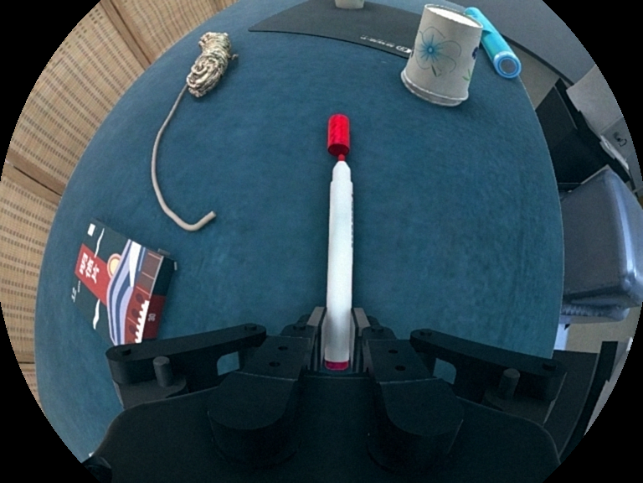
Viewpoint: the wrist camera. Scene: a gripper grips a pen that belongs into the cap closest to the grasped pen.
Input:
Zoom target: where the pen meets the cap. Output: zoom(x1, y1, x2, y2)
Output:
zoom(300, 130, 400, 230)
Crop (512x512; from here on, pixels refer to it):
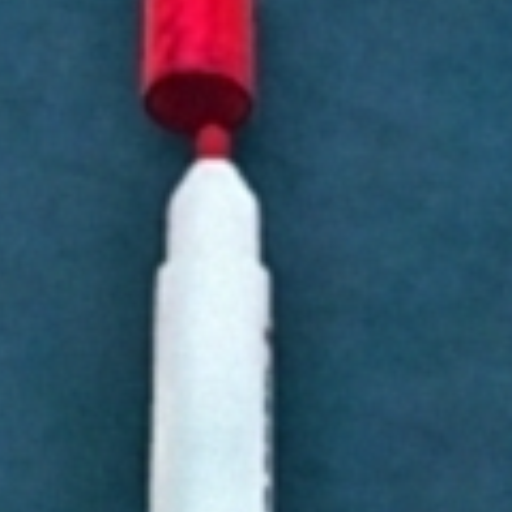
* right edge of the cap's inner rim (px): (246, 106)
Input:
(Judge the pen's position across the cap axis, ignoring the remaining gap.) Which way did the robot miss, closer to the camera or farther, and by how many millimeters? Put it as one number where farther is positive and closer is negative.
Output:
-1.6 mm
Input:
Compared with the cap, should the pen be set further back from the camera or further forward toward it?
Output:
Further back
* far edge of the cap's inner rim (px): (198, 133)
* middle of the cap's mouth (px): (198, 105)
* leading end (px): (213, 130)
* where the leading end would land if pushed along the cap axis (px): (213, 99)
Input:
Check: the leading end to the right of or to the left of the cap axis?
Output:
right
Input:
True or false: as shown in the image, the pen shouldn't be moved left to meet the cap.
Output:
False
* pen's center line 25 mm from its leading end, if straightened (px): (211, 286)
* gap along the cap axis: 5.5 mm
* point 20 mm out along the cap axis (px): (196, 223)
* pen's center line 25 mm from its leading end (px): (213, 285)
